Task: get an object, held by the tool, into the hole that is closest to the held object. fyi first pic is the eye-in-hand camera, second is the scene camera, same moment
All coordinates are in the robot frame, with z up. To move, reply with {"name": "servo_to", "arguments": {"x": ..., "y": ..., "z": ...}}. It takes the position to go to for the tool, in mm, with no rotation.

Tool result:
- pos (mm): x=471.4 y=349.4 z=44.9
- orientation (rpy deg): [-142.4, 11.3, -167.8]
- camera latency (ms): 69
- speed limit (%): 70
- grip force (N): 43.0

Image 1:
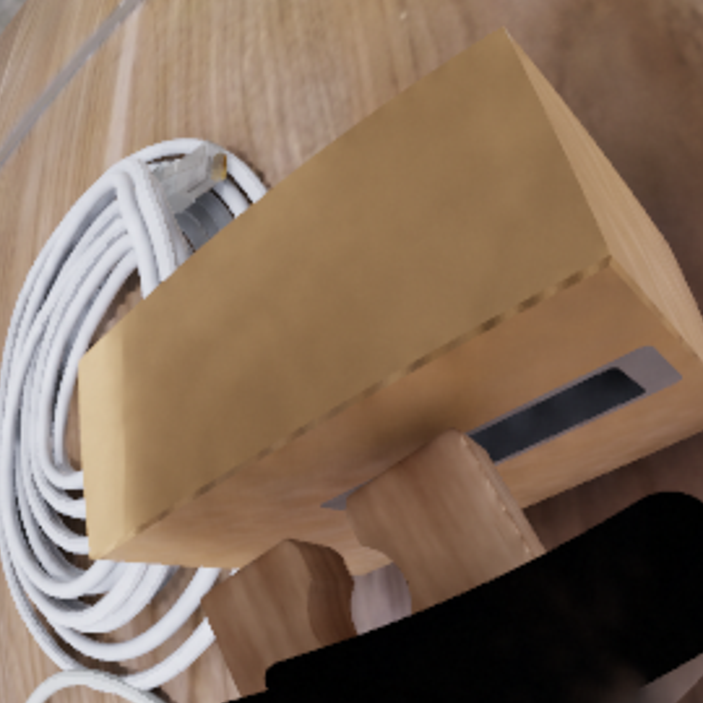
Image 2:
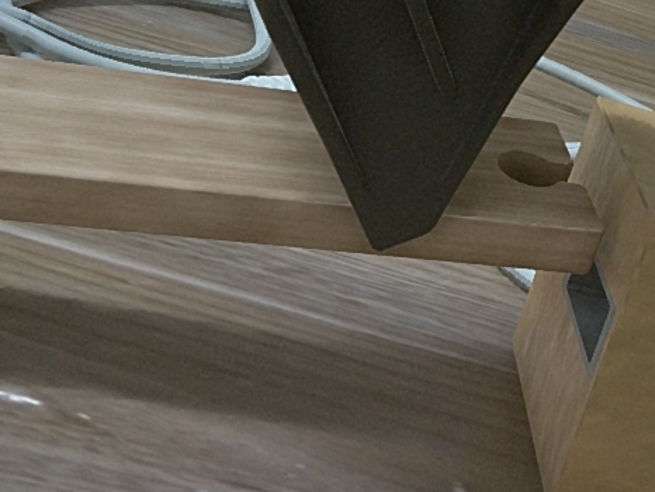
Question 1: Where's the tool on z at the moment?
44.9
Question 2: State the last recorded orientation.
[-142.4, 11.3, -167.8]
